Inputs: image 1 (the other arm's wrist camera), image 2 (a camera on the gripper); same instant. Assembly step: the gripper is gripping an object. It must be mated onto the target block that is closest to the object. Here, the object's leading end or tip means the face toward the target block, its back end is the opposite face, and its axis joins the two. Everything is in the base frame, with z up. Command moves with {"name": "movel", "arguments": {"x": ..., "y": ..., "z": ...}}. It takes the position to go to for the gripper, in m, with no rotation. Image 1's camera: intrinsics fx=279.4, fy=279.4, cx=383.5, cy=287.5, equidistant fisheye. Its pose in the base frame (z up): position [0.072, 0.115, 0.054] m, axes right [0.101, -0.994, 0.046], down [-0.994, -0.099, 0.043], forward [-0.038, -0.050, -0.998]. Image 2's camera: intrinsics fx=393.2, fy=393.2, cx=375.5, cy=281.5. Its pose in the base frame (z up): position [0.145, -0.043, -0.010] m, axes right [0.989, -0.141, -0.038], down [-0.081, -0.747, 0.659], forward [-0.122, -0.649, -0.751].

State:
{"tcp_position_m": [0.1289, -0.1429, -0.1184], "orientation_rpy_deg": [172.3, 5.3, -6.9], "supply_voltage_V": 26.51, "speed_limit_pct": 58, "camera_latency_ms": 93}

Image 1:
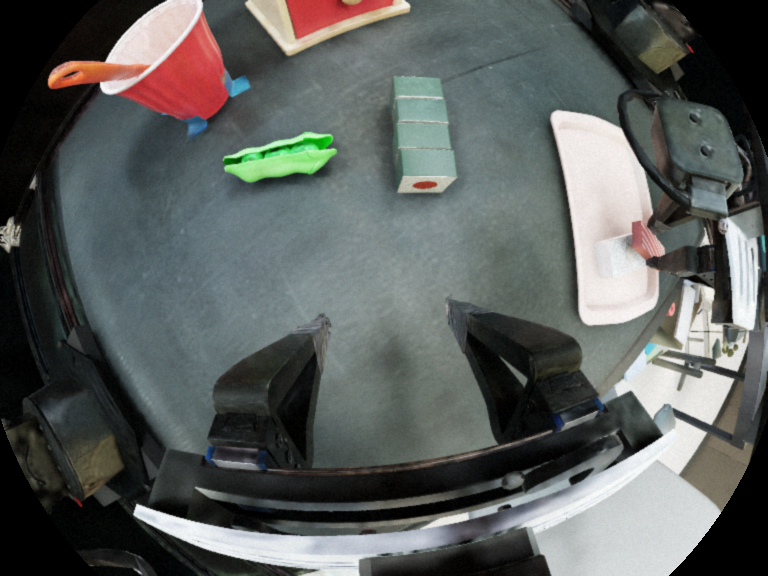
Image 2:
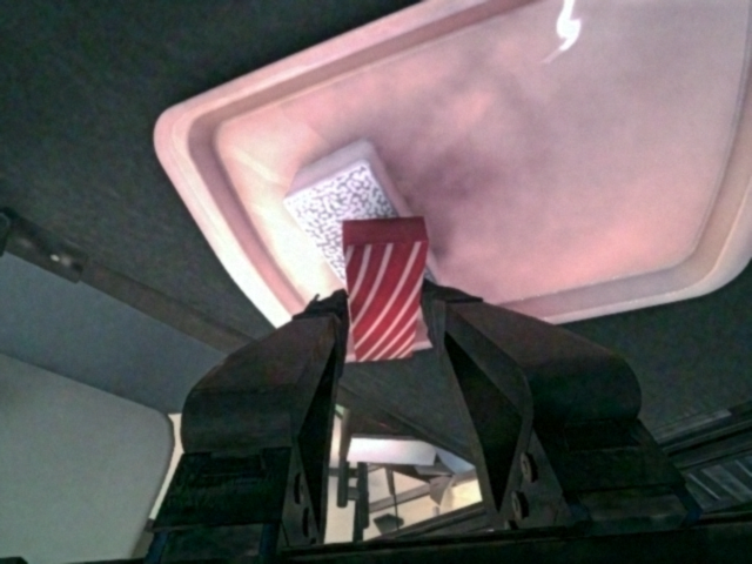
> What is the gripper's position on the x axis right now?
0.1289 m

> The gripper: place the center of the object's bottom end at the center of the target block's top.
{"name": "movel", "arguments": {"x": 0.1238, "y": -0.1377, "z": -0.1335}}
